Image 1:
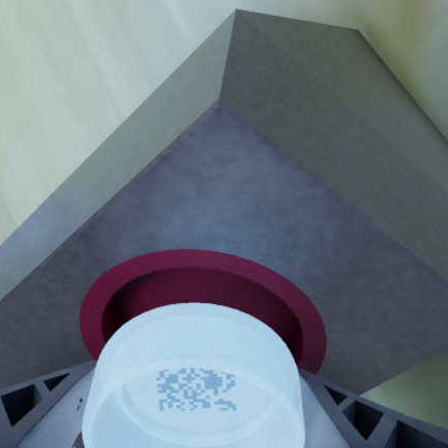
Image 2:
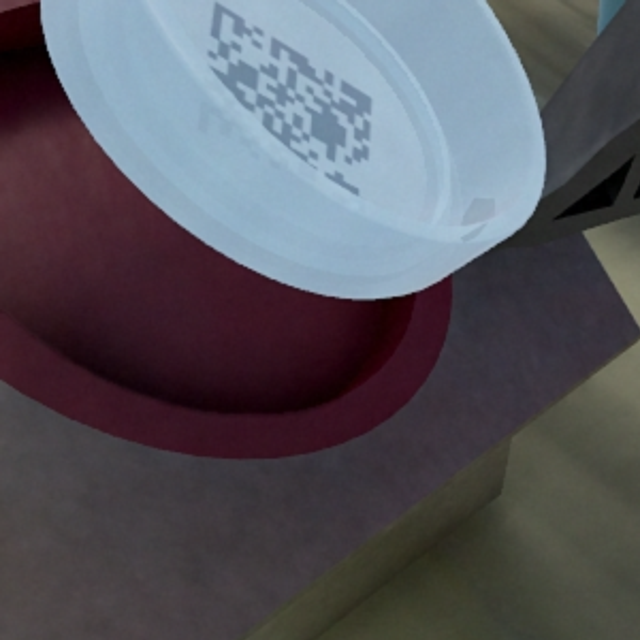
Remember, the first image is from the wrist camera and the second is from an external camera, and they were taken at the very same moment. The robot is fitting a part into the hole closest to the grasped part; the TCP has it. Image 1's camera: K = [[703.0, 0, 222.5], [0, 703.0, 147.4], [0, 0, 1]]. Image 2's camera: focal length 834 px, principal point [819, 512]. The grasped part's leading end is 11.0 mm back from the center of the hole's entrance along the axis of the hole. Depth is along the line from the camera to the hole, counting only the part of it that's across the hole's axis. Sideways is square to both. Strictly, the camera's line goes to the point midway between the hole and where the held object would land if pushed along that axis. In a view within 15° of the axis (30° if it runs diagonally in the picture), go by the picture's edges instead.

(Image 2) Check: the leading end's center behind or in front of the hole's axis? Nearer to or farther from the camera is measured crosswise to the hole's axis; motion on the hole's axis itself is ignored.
Behind

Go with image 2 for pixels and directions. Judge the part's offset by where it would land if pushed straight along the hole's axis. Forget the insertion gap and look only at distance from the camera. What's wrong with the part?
Too far from the camera.

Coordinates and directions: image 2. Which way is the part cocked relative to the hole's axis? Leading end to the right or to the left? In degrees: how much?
Left, 1°

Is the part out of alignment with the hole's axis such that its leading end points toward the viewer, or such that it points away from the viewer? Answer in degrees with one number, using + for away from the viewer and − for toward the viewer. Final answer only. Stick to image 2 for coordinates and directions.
-8

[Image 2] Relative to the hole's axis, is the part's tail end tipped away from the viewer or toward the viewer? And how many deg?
Away, 8°
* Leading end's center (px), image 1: [197, 375]
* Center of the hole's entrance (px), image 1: [201, 339]
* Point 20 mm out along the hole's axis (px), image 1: [185, 443]
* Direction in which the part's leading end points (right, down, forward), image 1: [0.02, -0.48, 0.88]
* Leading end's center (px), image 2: [288, 120]
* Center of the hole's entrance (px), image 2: [214, 214]
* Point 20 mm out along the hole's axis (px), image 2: [316, 112]
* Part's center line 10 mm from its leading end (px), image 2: [356, 55]
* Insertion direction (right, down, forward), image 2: [-0.80, 0.17, 0.58]
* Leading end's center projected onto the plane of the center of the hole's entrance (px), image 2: [236, 173]
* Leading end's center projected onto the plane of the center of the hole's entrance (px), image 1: [205, 322]
